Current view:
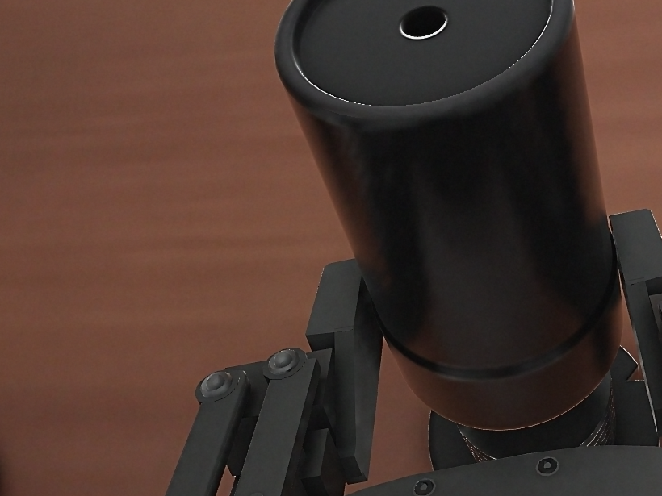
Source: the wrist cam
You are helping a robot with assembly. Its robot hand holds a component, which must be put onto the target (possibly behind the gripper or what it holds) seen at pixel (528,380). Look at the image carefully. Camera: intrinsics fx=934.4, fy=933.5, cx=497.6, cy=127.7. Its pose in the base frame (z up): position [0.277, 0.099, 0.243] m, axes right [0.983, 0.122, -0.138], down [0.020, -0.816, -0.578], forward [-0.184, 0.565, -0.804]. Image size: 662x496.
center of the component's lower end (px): [507, 323]
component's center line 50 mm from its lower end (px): [456, 140]
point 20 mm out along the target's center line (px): [516, 343]
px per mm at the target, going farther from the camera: 4.5
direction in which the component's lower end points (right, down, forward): [0.16, 0.69, 0.71]
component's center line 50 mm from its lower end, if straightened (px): [462, 180]
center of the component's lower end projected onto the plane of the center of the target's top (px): [527, 383]

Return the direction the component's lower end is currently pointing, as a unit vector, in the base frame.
[0.04, -0.15, -0.99]

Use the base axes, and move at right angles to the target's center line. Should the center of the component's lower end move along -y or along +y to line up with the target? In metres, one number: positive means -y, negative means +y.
-0.0008

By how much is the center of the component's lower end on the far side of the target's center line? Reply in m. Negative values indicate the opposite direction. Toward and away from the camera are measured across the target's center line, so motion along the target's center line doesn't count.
-0.0007

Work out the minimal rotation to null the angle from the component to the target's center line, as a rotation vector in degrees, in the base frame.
[8, 2, 0]

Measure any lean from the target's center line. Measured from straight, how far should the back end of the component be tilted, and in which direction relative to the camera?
9°, toward the camera

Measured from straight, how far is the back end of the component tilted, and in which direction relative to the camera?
9°, away from the camera
